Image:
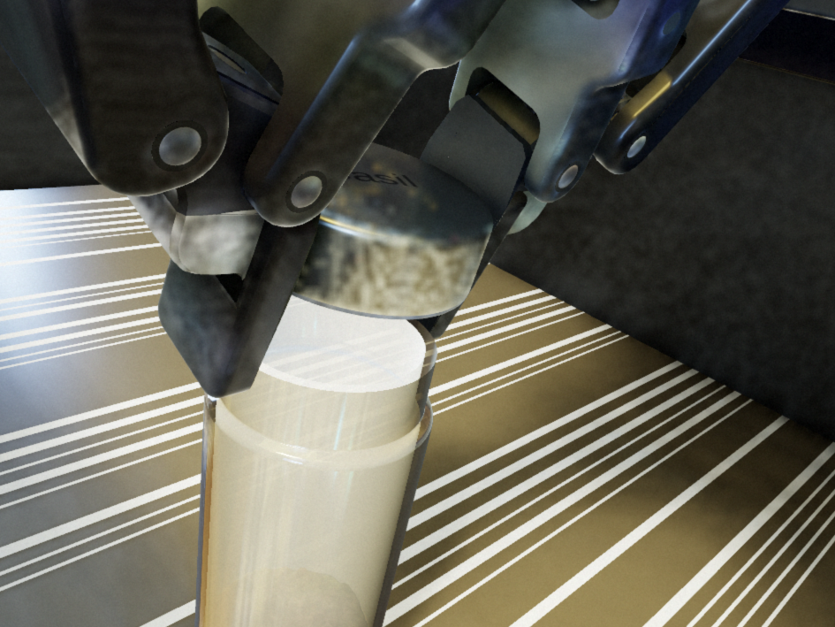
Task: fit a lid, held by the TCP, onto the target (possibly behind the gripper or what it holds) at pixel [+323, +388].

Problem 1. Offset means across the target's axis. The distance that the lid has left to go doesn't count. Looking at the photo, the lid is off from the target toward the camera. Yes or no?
No
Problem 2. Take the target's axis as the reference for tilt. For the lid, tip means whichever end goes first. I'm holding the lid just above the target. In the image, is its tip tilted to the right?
No
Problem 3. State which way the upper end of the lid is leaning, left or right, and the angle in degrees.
Right, 5.2 degrees
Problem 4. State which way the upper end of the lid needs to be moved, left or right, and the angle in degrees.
Left, 5.2 degrees
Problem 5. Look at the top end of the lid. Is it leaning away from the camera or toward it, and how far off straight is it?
Toward the camera, 2.5 degrees
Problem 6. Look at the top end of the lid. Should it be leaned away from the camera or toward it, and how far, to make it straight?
Away from the camera, 2.5 degrees
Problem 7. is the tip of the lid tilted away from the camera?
yes
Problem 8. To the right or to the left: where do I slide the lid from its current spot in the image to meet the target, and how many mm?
To the left, 1.0 mm
